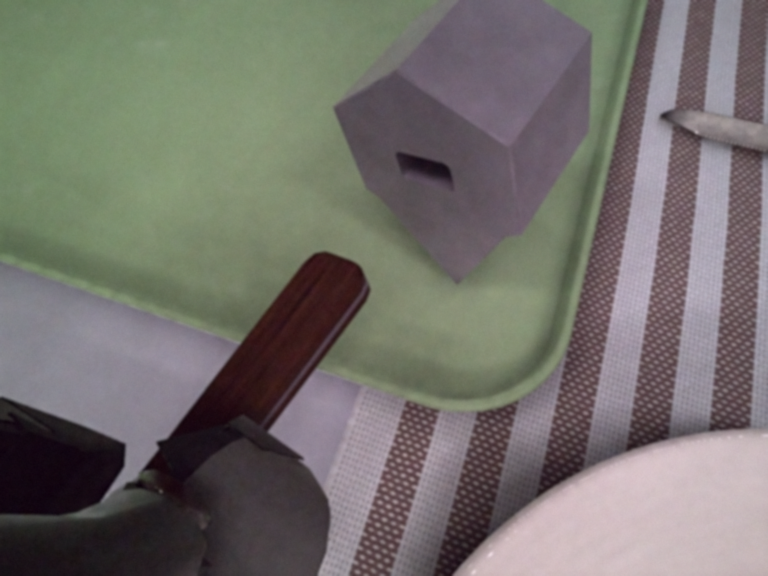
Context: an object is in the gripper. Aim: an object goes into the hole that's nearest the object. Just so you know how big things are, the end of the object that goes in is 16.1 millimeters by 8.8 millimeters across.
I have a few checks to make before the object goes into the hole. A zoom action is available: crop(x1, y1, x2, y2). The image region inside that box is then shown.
crop(110, 20, 550, 460)
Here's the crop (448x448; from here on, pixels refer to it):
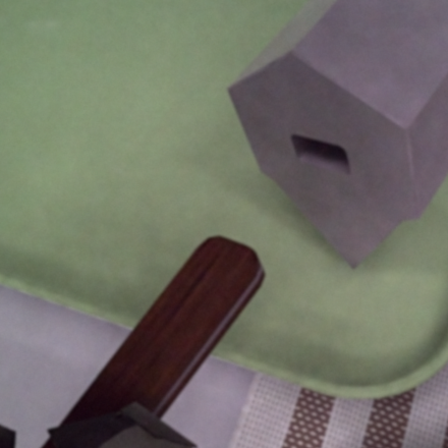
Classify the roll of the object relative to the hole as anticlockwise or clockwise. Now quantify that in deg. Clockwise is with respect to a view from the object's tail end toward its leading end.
0.2 degrees clockwise
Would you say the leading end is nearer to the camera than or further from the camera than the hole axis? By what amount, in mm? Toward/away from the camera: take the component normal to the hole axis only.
8 mm nearer
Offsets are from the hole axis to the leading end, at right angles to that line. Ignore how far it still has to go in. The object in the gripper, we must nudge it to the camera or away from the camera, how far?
Away from the camera, 8 mm.
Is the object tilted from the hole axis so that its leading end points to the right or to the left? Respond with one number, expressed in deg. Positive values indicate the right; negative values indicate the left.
-1.1
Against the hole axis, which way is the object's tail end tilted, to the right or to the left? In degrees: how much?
1.1 degrees right
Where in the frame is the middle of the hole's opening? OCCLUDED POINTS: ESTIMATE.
(320, 154)
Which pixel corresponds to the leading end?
(241, 250)
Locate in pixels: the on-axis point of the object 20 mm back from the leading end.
(188, 320)
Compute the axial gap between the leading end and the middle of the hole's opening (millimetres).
38
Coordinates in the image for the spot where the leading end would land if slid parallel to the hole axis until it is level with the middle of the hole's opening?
(329, 138)
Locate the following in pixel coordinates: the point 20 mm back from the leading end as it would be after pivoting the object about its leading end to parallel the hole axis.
(186, 319)
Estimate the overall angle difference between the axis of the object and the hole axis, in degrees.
1.3
